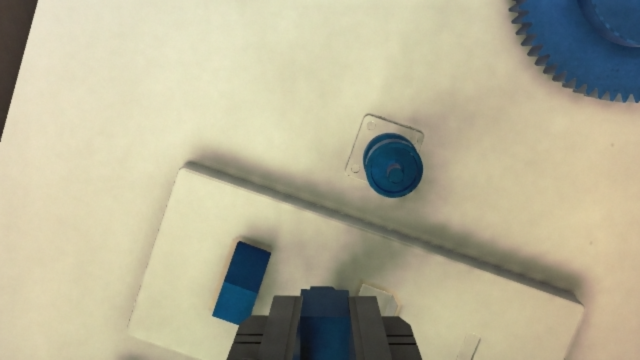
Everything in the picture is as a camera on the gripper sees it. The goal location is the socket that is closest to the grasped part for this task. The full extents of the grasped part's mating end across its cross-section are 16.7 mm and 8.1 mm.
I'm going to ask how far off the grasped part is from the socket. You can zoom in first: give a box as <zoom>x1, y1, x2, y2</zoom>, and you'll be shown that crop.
<zoom>230, 130, 460, 360</zoom>
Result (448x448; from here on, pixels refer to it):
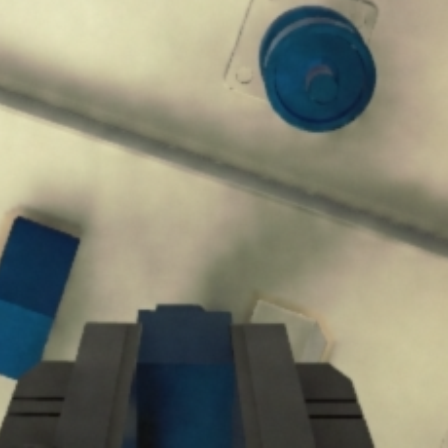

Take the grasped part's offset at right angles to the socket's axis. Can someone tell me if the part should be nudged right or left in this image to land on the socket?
It should be nudged right.

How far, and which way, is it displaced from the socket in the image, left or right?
11.7 mm left

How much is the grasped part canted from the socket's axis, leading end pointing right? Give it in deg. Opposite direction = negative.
-1

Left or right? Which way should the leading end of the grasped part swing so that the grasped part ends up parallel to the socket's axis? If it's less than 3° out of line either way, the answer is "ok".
ok

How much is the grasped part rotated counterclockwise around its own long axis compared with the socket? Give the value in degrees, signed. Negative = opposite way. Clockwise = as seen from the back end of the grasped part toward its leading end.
19

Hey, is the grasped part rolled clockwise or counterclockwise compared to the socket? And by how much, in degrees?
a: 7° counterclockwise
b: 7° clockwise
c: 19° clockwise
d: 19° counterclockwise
d

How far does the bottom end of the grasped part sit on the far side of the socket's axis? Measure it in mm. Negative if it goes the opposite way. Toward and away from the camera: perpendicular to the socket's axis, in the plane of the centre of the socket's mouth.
-5.5
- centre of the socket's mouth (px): (272, 377)
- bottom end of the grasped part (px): (185, 362)
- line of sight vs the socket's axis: 23°
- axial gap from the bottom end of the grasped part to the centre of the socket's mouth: 6.5 mm
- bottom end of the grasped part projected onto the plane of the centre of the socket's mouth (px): (185, 344)
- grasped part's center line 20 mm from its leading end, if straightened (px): (184, 427)
